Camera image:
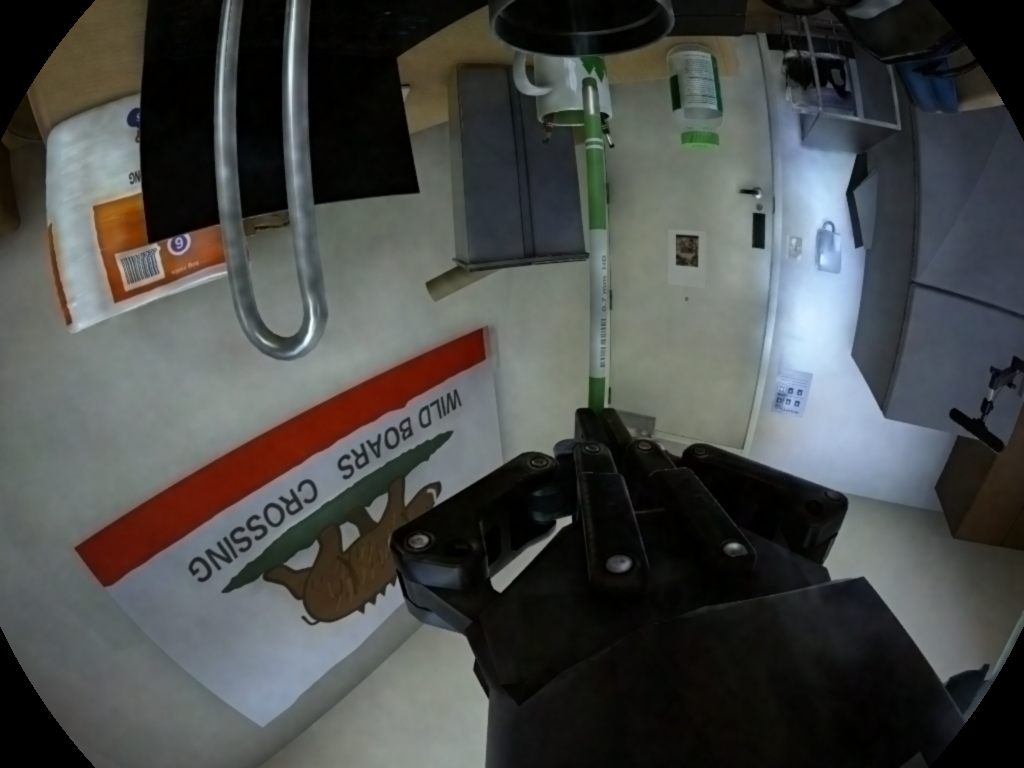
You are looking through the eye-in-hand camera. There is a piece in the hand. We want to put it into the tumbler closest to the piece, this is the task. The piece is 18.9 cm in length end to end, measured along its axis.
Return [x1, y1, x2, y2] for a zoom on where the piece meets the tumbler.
[430, 0, 760, 330]
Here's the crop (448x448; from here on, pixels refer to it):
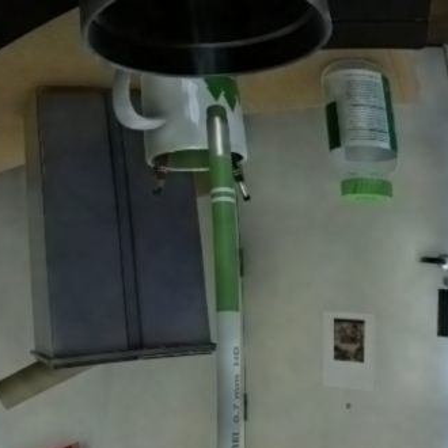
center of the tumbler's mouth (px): (207, 36)
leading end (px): (216, 107)
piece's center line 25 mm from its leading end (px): (221, 176)
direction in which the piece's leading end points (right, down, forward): [-0.03, -0.96, -0.27]
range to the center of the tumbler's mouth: 19.4 cm
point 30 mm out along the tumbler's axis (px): (216, 114)
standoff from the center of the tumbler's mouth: 28 mm
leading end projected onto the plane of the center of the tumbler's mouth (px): (207, 34)
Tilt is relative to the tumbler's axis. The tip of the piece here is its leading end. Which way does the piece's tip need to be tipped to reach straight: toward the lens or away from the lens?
Toward the lens, by 9°.
